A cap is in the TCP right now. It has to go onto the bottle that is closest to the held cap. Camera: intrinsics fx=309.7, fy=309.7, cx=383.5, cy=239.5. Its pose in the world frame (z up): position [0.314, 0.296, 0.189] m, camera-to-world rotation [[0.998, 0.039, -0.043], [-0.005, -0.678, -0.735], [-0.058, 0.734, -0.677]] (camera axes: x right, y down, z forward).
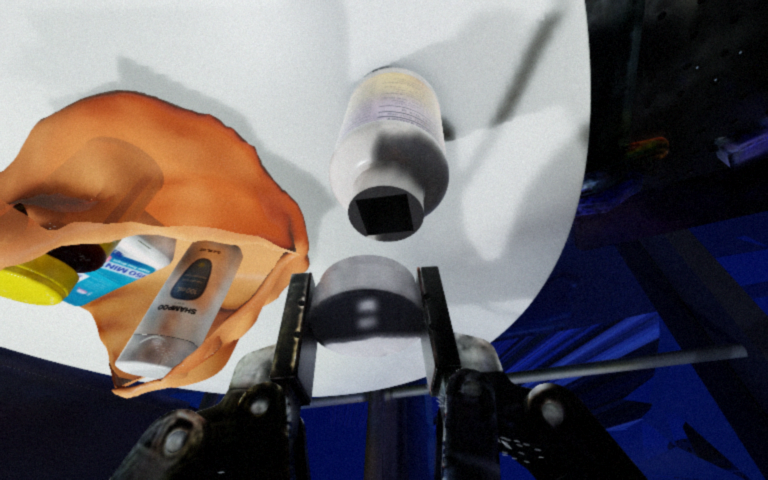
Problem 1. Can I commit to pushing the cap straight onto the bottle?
No. Tilt the cap's tail end 4° to the left and 8° away from the viewer, pivoting on its leading end. Move the cap 4 mm to the right and 10 mm toward the viewer. Then slide it straight on.
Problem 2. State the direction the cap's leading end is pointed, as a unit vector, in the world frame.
[-0.08, -0.13, -0.99]
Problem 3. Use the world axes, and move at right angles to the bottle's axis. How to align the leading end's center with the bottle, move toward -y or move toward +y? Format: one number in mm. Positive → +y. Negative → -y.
+10
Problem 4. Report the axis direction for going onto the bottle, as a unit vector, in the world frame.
[0.00, 0.00, -1.00]
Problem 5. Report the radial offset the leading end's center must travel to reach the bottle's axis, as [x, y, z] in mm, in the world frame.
[5.0, 9.5, 0.0]
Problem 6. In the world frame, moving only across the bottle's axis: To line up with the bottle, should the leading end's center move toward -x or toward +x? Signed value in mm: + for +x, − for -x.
+5
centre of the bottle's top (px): [385, 216]
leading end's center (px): [368, 290]
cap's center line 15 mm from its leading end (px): [367, 324]
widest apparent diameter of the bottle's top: 76 px
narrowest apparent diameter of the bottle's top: 56 px
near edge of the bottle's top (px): [389, 185]
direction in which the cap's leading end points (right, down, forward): [-0.02, -0.64, 0.77]
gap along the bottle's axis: 31 mm
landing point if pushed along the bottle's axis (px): [374, 231]
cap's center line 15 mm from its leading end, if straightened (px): [363, 327]
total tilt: 9°
